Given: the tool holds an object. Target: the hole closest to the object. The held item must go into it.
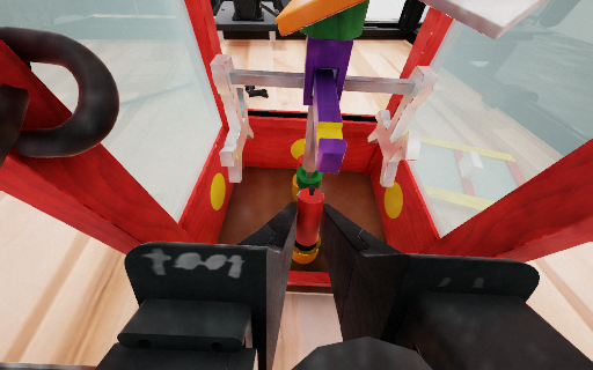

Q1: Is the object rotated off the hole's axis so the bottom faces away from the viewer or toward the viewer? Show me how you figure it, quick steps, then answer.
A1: Bottom at (306, 237)
30 mm back along its center line: (310, 197)
If it were straight, that would be at (310, 212)
The difference has a component of 16.8 px away from the viewer
At about 1.66 px/mm, that's 16.8 / 1.66 = 10.1 mm
Its tail end leans asin(10.1 / 30) = 20° that way, so its bottom points toward the viewer
Answer: Toward
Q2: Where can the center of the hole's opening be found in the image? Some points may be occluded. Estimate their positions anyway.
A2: (305, 238)
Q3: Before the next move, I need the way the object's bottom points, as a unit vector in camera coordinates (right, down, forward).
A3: [-0.06, 0.85, 0.53]
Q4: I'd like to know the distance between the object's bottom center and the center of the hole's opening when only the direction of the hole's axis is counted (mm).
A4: 4.2 mm
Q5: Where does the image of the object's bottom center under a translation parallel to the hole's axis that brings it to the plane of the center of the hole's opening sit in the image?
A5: (305, 240)
